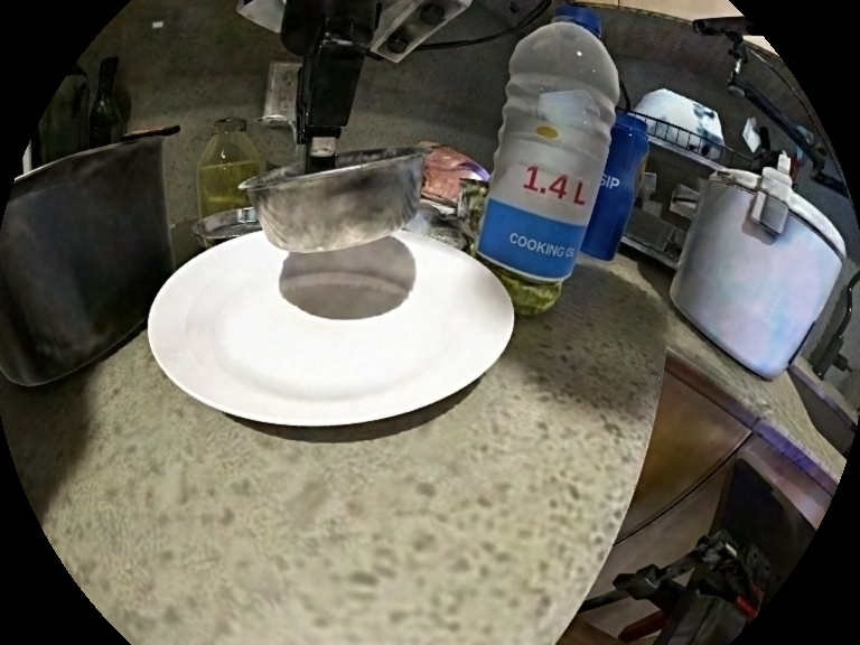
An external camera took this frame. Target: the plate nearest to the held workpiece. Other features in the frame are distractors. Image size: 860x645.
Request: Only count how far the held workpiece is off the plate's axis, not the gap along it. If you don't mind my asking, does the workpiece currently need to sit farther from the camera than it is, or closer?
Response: closer
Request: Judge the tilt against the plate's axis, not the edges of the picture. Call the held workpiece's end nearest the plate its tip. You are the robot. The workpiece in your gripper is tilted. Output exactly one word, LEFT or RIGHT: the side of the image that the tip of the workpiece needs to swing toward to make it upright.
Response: LEFT
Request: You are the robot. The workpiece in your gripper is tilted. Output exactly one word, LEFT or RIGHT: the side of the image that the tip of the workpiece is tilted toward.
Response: RIGHT
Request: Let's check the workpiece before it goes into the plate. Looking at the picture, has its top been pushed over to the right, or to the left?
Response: Left
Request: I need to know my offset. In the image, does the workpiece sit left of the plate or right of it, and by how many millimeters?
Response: Right of it, 8.4 mm
